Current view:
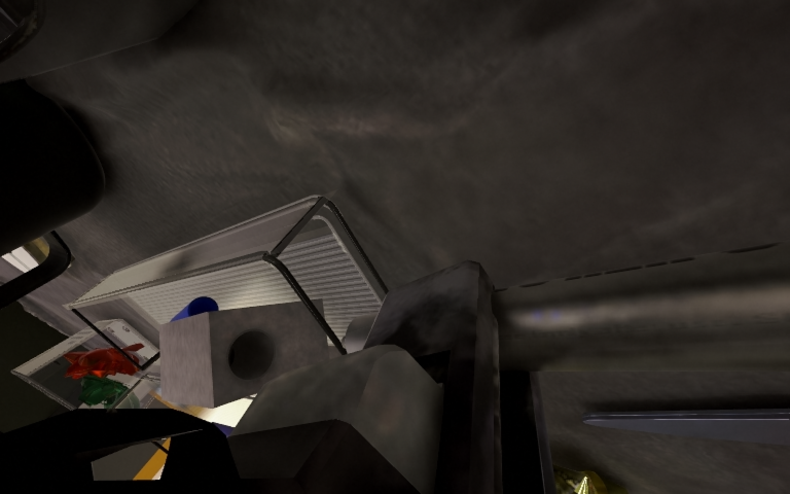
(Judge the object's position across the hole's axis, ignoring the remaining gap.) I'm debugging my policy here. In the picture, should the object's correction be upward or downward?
Downward

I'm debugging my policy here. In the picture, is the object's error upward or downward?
Upward

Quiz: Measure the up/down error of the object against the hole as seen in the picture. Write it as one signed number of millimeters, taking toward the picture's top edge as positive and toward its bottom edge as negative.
+1.6 mm

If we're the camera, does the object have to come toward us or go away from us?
away from us

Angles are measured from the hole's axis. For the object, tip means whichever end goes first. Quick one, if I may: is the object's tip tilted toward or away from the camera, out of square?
Away
